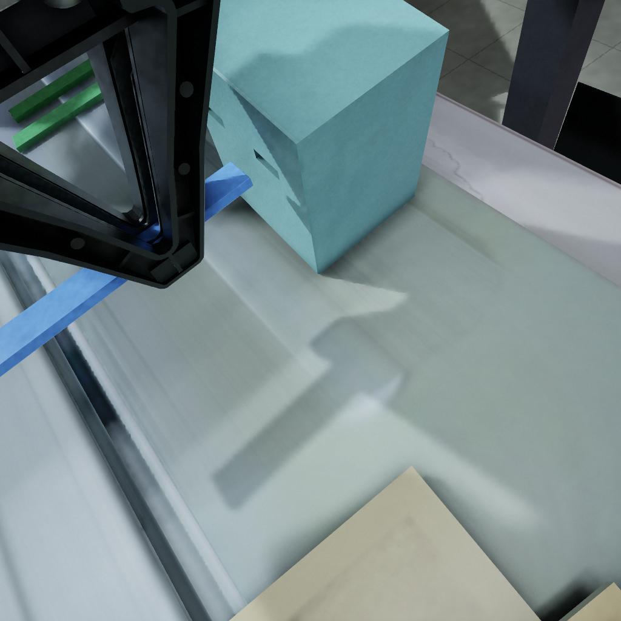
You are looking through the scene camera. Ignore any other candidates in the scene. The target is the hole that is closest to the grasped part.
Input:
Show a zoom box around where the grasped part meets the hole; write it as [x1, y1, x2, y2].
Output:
[170, 100, 300, 230]
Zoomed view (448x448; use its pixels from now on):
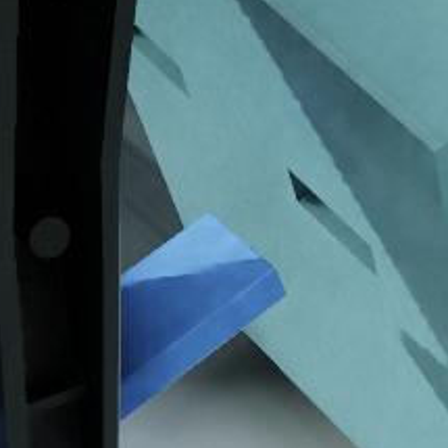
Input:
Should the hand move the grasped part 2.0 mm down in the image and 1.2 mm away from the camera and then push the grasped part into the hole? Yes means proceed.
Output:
No. Twist the grasped part 11° clockwise, as seen from its rear end. Then make that move, and slide it straight in.
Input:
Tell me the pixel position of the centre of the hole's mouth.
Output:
[332, 223]
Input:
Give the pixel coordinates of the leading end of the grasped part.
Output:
[249, 252]
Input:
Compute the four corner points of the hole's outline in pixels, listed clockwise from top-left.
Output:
[287, 167], [370, 246], [378, 278], [297, 200]
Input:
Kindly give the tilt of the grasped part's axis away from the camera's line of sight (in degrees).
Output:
75
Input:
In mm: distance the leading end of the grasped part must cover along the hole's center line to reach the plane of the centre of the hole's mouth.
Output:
7.2 mm
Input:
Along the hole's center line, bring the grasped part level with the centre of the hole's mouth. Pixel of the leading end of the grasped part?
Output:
[321, 198]
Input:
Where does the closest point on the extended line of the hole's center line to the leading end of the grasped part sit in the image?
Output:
[261, 276]
